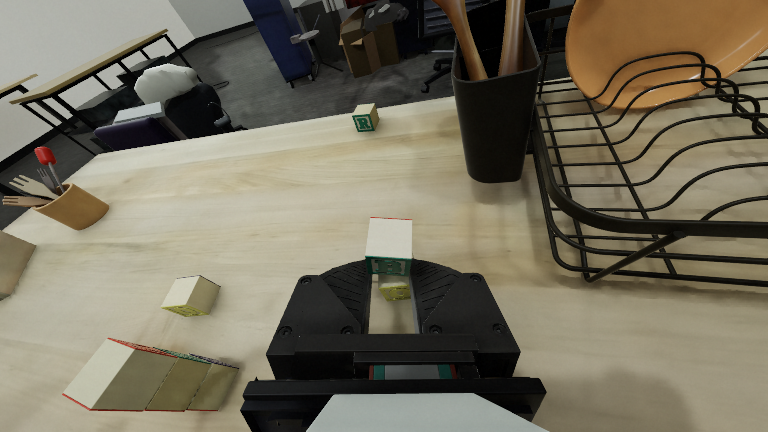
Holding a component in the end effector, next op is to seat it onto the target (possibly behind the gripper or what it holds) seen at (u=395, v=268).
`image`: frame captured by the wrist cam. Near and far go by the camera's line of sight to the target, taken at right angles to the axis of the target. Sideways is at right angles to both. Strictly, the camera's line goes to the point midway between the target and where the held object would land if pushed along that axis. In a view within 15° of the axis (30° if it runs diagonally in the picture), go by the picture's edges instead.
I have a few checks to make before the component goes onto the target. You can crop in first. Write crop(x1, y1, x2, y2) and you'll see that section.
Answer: crop(340, 220, 440, 320)
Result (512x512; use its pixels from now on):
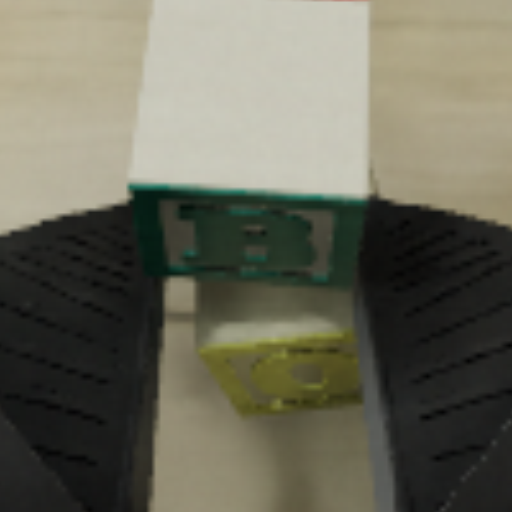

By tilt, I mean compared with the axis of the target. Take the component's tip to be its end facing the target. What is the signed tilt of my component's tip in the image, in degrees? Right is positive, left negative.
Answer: -10°

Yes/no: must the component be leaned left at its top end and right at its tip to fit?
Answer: yes

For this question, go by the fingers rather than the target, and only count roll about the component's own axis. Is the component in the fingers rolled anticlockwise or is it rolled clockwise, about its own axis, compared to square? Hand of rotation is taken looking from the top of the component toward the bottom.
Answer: Clockwise

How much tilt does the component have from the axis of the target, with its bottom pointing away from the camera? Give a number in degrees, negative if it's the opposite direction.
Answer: 9

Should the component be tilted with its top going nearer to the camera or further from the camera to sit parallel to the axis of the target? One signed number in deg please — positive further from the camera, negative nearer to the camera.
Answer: 9

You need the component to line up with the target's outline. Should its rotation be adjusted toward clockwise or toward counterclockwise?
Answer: It should be adjusted toward counterclockwise.
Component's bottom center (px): (254, 185)
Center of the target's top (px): (284, 250)
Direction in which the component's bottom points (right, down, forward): [0.02, 0.56, 0.83]
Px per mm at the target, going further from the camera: 5.7
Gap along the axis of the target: 20.3 mm
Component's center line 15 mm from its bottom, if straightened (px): (230, 132)
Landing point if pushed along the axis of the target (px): (283, 247)
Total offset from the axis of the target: 0.5 mm
